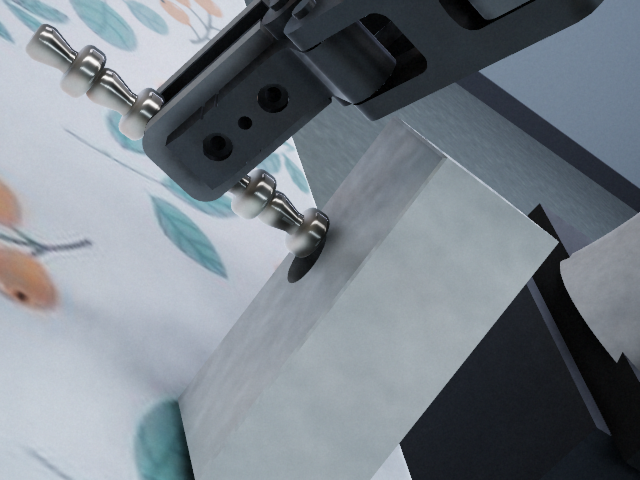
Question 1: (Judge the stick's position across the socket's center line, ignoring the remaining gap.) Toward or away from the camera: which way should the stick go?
Away from the camera
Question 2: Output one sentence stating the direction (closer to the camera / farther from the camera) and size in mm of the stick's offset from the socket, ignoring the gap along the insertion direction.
The stick is 2.6 mm closer to the camera.
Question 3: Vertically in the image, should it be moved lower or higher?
Lower
